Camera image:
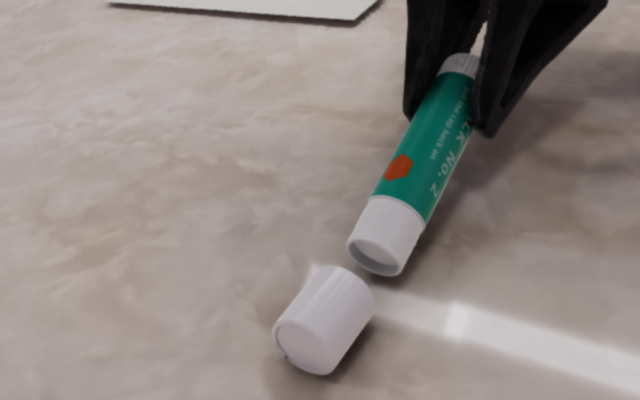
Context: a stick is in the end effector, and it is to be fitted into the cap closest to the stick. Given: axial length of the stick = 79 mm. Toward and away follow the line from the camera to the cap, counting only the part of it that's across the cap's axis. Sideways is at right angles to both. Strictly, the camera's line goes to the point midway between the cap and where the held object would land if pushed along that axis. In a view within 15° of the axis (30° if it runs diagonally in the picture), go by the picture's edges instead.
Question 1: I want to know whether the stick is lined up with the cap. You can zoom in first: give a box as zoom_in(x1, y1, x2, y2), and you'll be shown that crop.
zoom_in(270, 120, 550, 400)
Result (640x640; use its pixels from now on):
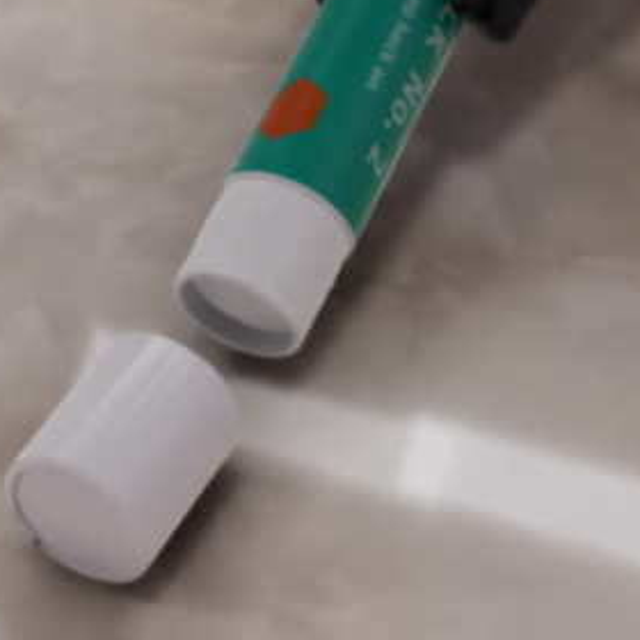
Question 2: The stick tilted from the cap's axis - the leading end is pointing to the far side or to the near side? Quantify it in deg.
far side, 13°
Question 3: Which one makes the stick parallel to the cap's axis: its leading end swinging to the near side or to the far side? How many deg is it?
near side, 13°
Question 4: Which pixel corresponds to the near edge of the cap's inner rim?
(198, 358)
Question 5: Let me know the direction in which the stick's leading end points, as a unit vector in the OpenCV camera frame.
[-0.45, 0.76, -0.47]
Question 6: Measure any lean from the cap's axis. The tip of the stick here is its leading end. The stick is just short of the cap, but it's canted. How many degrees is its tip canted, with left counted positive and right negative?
-8°
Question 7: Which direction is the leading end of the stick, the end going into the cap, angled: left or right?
right
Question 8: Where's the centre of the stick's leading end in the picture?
(235, 317)
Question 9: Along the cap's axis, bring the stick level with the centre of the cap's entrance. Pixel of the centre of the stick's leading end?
(174, 398)
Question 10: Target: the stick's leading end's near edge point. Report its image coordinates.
(257, 292)
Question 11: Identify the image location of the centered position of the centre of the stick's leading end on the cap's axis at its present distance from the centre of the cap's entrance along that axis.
(231, 314)
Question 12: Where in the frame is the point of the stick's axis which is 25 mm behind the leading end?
(313, 167)
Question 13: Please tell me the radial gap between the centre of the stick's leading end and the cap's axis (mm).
0.6 mm
